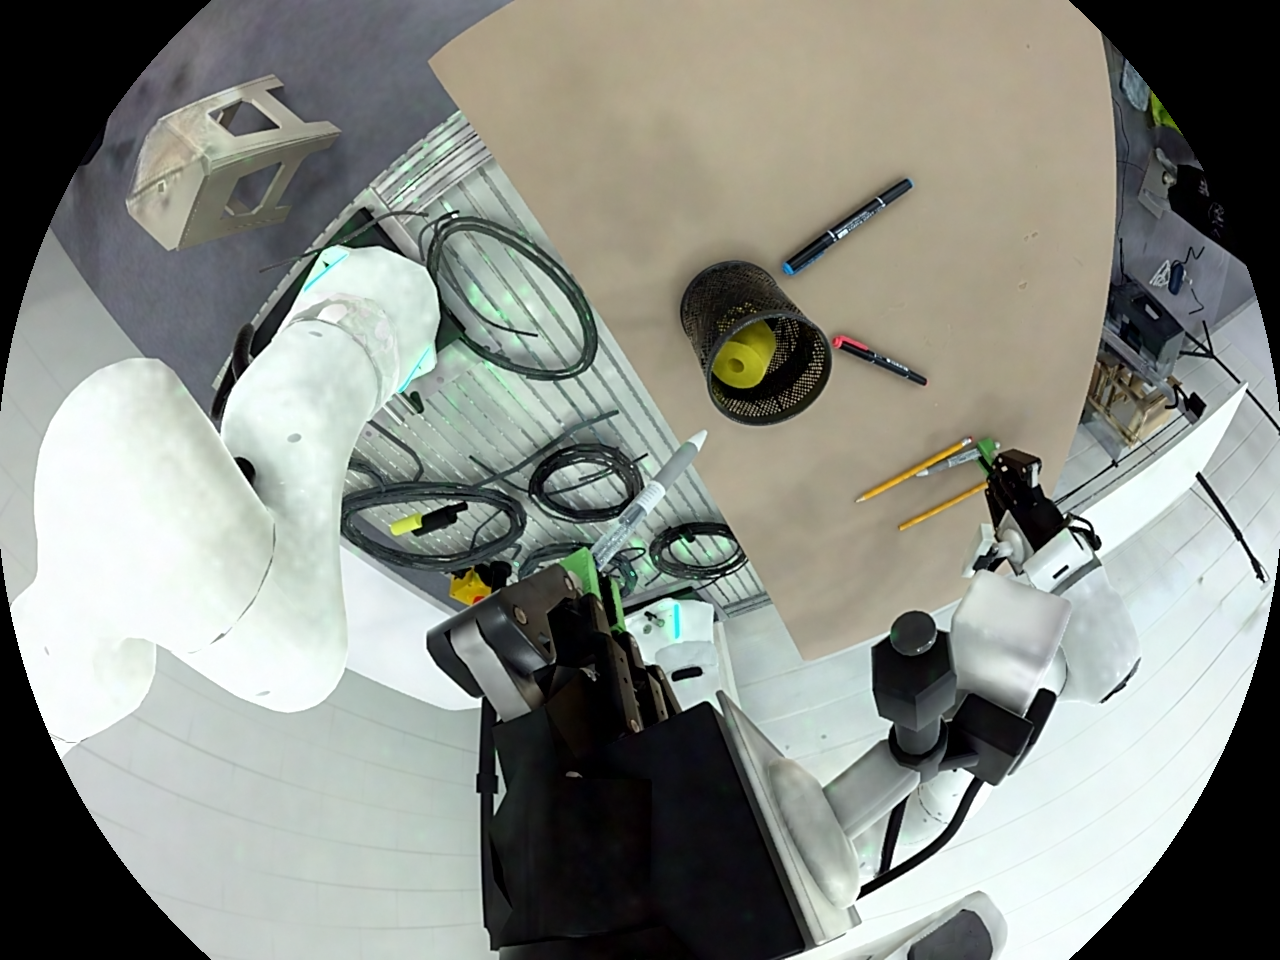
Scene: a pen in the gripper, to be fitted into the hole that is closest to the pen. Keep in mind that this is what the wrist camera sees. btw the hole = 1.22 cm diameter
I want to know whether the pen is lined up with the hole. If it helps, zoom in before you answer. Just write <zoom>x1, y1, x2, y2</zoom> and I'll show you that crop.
<zoom>630, 330, 830, 530</zoom>
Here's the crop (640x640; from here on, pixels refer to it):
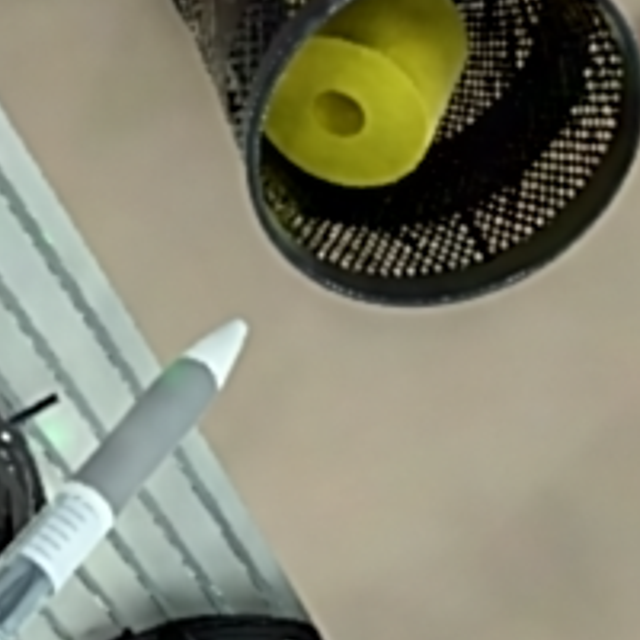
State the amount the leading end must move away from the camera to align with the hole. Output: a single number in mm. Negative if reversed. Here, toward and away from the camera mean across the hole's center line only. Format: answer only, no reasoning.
-4
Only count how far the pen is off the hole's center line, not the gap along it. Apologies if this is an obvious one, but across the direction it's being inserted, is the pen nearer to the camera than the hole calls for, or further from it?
further
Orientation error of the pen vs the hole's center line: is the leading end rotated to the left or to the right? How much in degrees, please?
9 degrees right
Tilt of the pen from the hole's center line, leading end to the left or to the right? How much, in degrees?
9 degrees right
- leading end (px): x=239, y=325
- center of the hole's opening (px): x=338, y=113
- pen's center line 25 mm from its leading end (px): x=168, y=409
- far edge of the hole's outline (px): x=328, y=132
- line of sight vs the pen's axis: 51 degrees
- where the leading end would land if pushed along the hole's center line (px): x=344, y=131
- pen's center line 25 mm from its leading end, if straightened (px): x=187, y=422
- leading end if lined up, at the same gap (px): x=232, y=307
